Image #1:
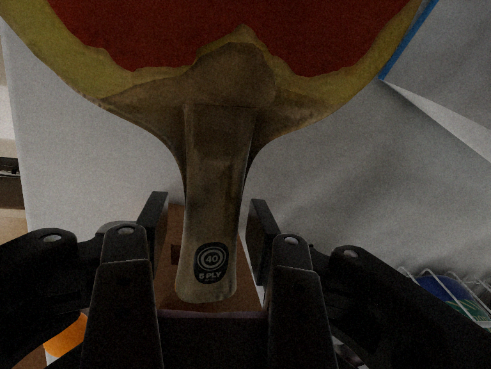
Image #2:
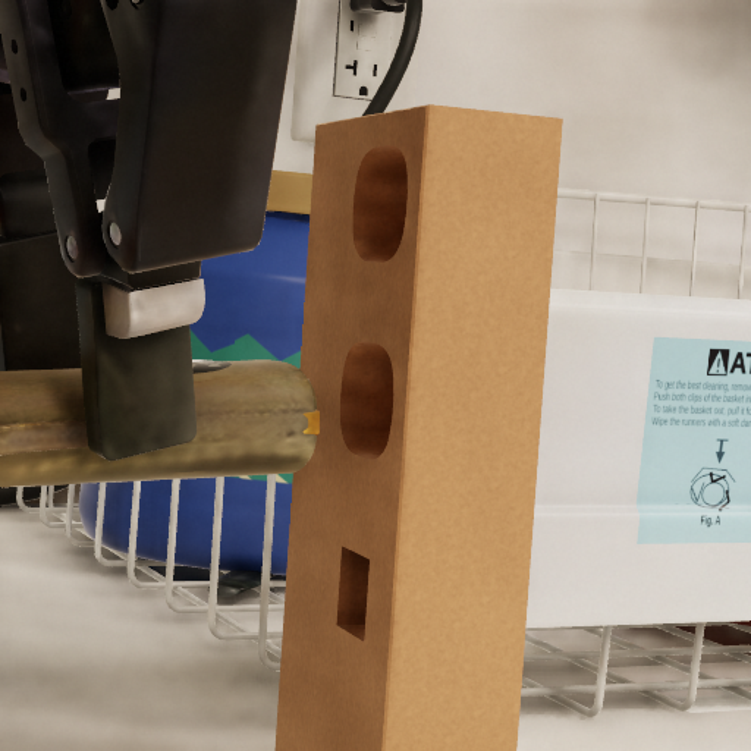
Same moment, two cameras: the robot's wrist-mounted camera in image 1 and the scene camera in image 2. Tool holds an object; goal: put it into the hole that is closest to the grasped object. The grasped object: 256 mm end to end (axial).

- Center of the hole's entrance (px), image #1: (189, 314)
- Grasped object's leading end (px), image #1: (205, 285)
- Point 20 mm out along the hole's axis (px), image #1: (201, 291)
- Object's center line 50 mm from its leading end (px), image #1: (214, 211)
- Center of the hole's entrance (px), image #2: (365, 399)
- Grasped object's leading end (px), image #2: (279, 416)
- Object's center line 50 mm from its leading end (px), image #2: (83, 425)
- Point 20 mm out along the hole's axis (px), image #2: (284, 396)
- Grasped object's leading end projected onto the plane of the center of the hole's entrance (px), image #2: (359, 419)
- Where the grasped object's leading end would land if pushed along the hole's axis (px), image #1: (194, 307)
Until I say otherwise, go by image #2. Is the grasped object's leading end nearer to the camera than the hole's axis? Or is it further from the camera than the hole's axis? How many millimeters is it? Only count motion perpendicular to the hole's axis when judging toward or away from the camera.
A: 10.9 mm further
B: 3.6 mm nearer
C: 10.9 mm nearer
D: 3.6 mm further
D
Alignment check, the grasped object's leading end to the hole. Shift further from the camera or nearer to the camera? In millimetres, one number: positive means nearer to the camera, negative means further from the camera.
3.6
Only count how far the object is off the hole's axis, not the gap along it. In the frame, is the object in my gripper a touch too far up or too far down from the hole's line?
down
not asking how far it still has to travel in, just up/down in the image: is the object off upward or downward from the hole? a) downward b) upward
a
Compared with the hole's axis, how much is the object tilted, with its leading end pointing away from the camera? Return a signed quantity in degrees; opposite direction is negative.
15.0
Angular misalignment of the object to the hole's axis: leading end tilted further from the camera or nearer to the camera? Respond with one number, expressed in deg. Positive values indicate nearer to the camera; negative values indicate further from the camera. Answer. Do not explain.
-15.0
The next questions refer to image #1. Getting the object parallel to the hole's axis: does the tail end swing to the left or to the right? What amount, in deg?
Right, 14.7°
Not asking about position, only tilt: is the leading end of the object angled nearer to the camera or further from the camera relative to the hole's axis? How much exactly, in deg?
Further, 5.0°
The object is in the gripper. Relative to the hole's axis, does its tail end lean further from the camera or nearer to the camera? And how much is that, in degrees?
Nearer, 5.0°
